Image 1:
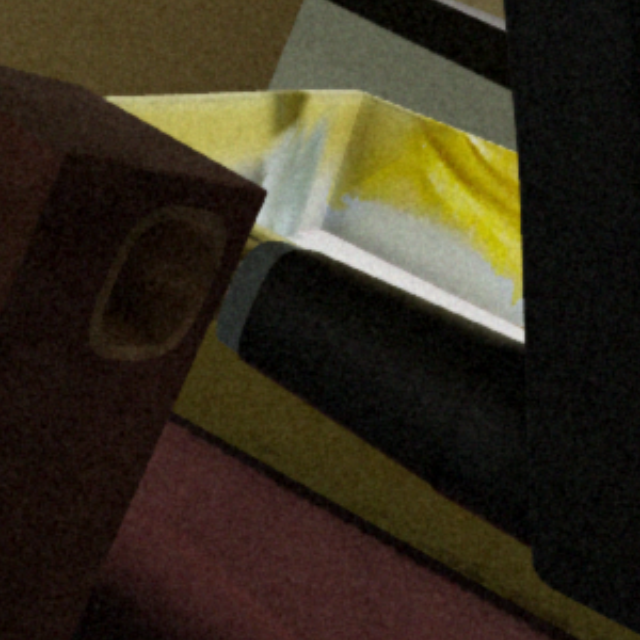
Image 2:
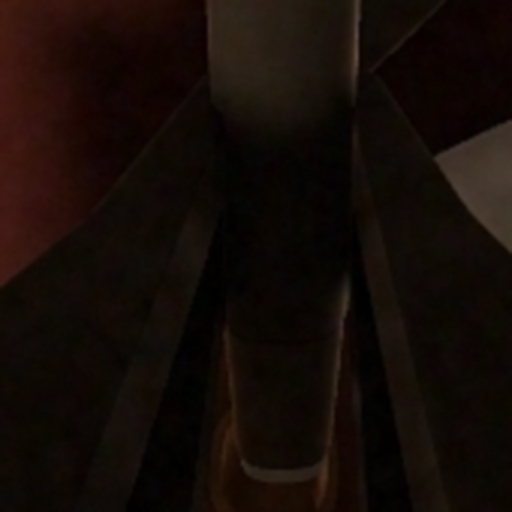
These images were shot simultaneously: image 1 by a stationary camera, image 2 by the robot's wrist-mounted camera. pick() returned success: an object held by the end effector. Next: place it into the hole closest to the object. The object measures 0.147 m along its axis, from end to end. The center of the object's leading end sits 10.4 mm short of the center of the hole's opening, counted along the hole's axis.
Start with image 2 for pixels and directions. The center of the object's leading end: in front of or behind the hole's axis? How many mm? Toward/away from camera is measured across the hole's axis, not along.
In front, 4.5 mm
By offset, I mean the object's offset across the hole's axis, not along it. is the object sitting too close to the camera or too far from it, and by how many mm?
too close to the camera, 4.5 mm
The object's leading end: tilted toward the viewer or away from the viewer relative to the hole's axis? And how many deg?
Away, 2°
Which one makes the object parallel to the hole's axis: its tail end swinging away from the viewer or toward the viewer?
Away
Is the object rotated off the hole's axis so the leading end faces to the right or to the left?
Right
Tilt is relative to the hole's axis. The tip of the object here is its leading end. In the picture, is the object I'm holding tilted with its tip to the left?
No
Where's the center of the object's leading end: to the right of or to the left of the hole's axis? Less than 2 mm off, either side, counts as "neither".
neither
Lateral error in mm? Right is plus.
0.8 mm
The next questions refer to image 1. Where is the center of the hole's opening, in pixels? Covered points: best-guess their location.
(159, 284)
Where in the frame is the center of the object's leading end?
(252, 290)
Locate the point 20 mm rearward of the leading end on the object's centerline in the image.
(430, 387)
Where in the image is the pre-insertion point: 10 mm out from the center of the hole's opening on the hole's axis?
(232, 331)
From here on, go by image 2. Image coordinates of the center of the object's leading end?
(284, 440)
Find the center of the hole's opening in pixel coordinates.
(274, 462)
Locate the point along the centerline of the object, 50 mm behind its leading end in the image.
(286, 115)
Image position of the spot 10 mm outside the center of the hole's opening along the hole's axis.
(282, 408)
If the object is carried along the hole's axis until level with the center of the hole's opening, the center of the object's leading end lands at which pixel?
(275, 498)
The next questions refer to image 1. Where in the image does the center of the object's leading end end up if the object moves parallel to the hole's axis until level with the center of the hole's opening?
(175, 242)
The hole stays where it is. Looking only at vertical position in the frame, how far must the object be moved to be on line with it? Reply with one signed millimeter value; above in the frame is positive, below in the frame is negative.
-4.3 mm
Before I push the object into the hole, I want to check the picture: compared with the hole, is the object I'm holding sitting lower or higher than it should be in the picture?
higher
